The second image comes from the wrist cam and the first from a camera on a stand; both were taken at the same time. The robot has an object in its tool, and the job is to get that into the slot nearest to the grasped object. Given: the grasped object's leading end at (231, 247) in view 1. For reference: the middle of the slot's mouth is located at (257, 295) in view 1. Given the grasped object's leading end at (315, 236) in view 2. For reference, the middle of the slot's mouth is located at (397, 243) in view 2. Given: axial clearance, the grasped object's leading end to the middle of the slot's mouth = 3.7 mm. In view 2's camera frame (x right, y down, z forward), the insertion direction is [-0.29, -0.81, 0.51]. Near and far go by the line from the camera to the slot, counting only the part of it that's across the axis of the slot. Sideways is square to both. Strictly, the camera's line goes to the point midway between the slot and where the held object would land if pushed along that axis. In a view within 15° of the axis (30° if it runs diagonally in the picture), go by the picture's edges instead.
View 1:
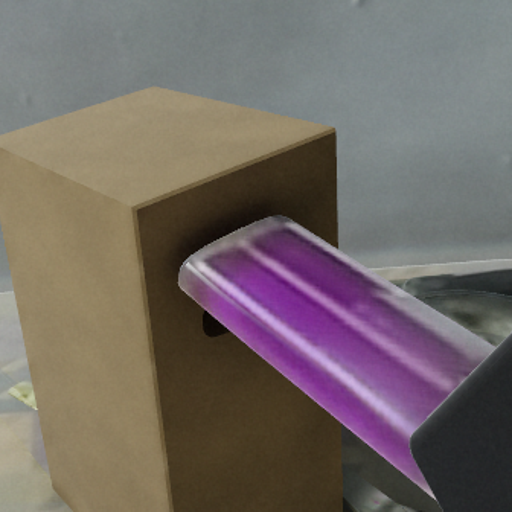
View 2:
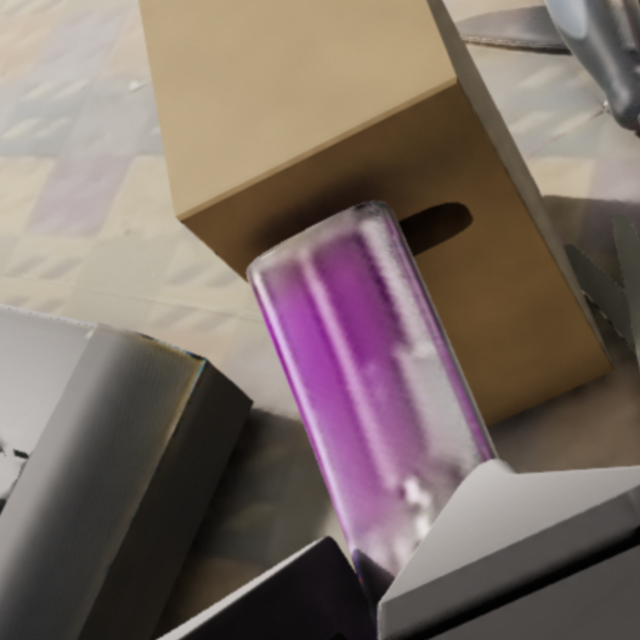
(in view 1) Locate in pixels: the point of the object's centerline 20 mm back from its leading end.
(328, 318)
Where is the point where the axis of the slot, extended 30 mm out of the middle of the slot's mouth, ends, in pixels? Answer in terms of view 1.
(405, 369)
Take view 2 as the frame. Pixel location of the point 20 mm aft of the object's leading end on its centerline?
(361, 358)
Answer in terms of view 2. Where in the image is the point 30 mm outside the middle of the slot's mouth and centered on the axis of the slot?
(447, 402)
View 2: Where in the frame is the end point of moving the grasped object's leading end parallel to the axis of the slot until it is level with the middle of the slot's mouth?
(310, 217)
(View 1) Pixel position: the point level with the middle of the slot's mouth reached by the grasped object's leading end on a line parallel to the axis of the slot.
(216, 241)
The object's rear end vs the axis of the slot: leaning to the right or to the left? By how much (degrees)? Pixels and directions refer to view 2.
right, 4.8°
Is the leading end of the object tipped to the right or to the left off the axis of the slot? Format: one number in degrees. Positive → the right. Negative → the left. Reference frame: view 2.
-4.8
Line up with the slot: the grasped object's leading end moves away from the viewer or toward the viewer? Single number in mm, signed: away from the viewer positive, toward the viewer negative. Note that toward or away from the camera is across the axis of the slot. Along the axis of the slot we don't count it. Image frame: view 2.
+11.0
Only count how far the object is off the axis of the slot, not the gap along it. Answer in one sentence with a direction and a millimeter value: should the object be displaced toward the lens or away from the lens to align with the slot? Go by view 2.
It should be displaced 11.0 mm away from the lens.
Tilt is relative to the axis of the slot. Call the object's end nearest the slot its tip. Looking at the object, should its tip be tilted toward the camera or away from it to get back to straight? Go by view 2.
away
